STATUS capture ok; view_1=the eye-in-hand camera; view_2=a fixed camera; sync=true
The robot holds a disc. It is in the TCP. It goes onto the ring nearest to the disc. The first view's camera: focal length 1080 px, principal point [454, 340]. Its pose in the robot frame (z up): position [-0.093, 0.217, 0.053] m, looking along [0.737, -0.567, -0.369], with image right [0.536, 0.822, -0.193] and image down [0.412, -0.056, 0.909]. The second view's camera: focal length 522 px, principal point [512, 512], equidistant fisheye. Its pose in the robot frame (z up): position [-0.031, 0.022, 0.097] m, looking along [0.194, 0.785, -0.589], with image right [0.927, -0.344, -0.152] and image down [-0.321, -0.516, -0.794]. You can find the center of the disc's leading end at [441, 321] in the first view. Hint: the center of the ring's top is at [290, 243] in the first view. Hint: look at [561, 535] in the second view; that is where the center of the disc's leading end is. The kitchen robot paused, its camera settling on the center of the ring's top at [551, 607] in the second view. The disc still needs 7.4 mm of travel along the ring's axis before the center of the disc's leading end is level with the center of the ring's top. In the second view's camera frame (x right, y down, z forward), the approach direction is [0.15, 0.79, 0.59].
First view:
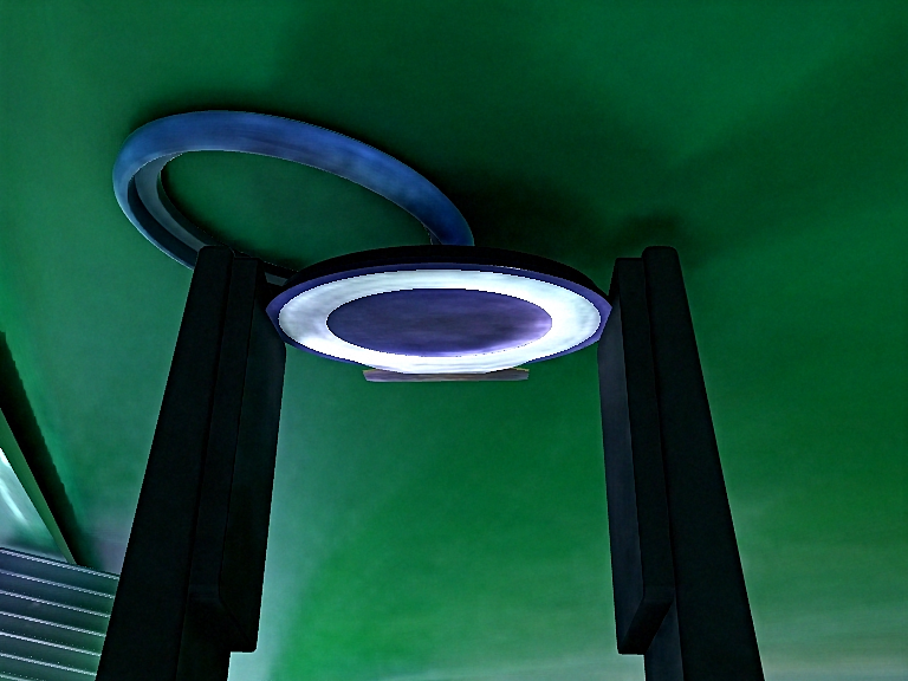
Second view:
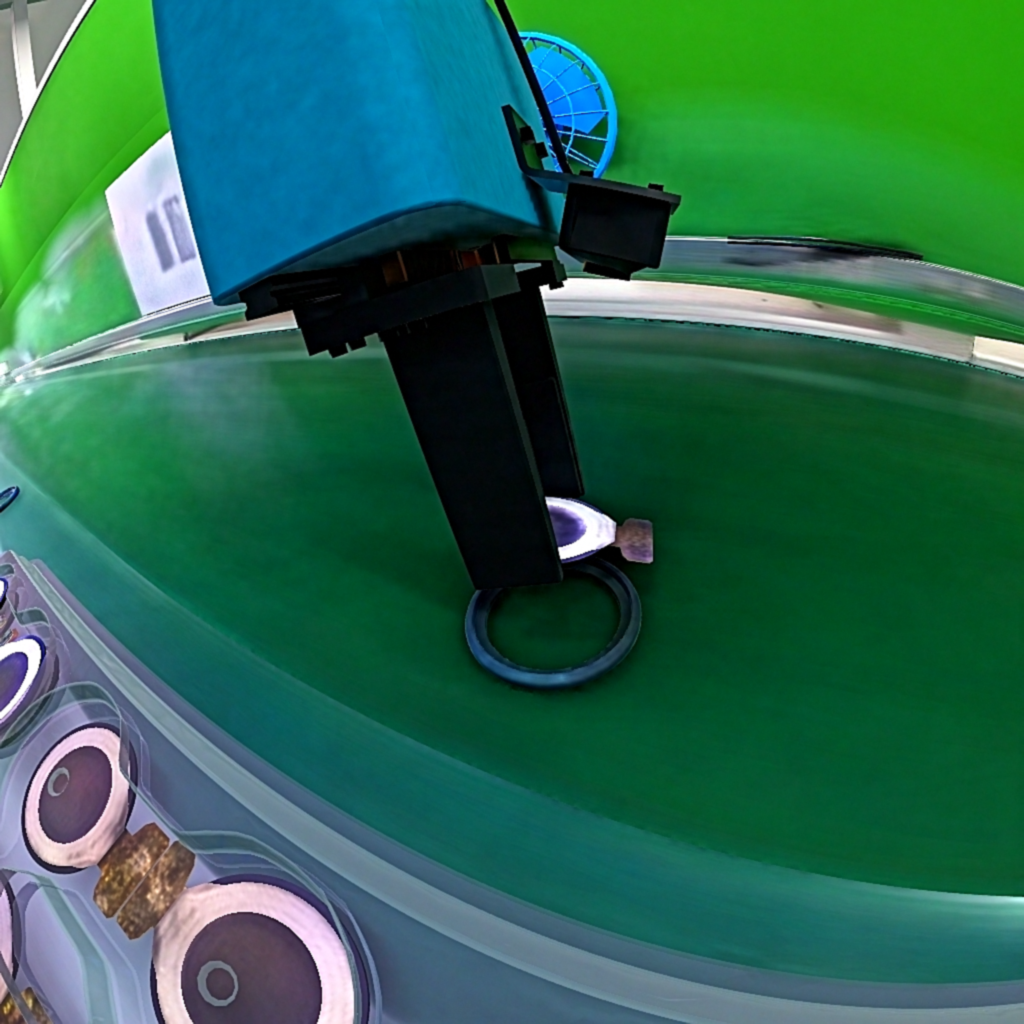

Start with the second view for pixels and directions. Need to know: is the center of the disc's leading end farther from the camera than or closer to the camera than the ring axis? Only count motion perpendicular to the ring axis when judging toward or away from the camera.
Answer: Farther

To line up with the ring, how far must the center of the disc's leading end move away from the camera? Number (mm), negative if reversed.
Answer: -22

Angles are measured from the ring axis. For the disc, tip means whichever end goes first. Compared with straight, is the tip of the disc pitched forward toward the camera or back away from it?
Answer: The tip is pitched forward toward the camera.

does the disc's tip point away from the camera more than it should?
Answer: no

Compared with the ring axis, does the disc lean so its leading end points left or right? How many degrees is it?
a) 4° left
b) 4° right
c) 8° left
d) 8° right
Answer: c
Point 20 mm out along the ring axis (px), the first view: [252, 378]
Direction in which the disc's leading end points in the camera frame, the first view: [0.00, -0.96, 0.29]
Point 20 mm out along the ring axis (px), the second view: [543, 554]
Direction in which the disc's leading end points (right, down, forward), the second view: [0.02, 0.89, 0.45]
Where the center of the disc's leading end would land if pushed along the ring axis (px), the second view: [563, 553]
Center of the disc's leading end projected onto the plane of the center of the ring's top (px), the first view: [452, 272]
